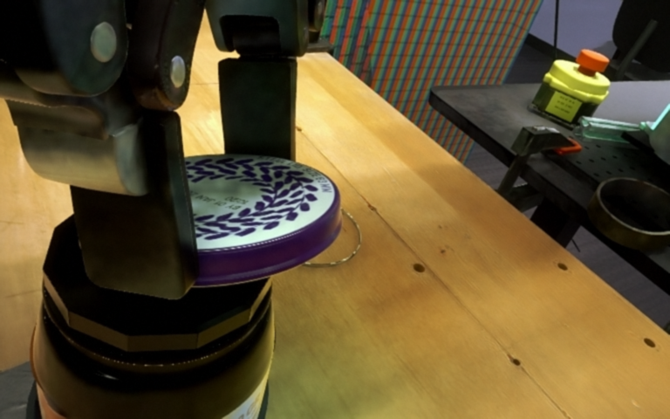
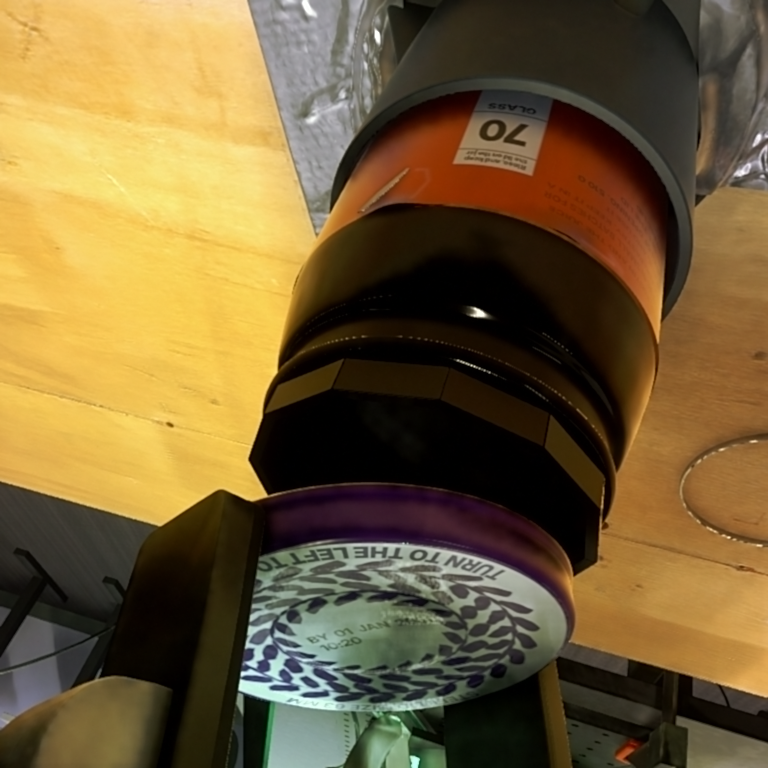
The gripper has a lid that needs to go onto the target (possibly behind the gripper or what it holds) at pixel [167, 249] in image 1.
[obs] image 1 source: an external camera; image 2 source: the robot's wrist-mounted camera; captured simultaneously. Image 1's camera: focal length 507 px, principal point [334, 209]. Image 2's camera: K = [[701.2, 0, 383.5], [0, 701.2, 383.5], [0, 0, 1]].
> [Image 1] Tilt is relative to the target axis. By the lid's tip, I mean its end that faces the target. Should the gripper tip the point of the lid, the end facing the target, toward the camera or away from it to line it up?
Away from it

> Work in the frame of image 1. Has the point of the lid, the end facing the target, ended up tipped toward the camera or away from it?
Toward the camera

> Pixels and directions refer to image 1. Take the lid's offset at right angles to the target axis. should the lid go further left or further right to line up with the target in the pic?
further left

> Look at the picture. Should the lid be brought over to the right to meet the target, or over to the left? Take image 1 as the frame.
left

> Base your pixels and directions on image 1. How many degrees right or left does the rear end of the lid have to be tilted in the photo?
9° right.

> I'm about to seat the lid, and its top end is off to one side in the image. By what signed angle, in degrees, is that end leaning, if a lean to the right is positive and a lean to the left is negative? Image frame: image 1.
-9°
